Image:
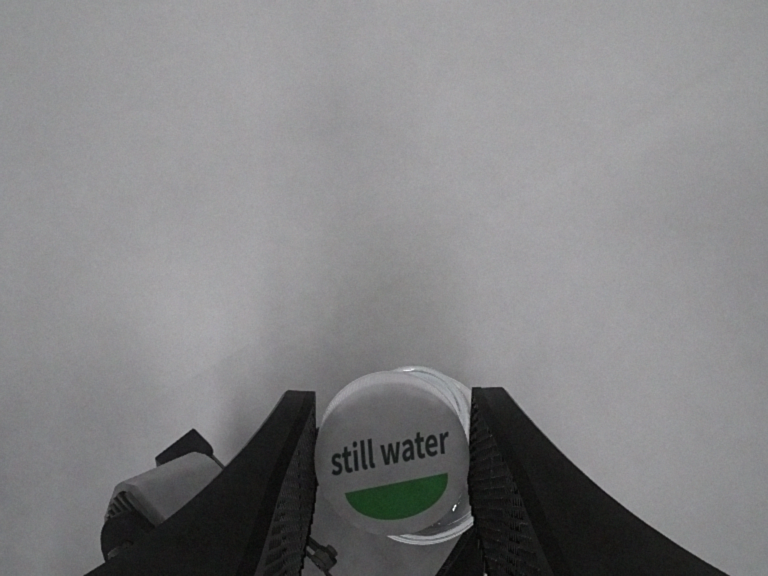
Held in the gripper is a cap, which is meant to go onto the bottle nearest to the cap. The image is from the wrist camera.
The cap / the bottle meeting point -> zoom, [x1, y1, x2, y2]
[210, 226, 560, 576]
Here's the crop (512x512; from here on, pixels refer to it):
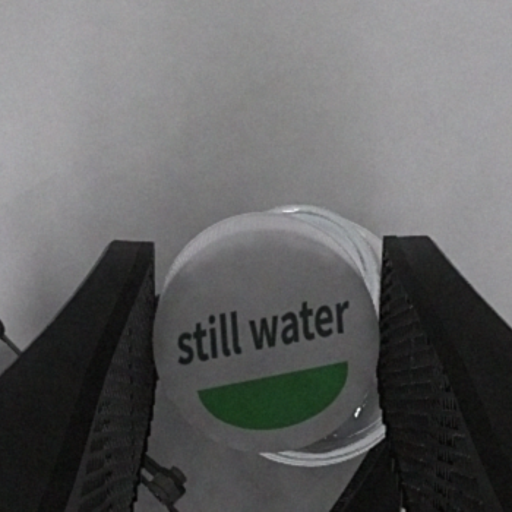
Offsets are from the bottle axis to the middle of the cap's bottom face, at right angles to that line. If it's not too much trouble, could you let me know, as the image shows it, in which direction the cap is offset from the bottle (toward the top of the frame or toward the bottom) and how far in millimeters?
Toward the bottom of the frame, 8.8 mm
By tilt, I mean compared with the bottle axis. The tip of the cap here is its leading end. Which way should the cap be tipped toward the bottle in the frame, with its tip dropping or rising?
dropping
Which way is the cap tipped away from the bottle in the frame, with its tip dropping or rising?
rising
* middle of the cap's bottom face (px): [264, 316]
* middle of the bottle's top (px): [298, 276]
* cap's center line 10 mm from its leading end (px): [266, 339]
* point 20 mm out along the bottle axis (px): [294, 249]
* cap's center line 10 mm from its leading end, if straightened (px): [259, 305]
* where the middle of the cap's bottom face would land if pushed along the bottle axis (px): [270, 330]
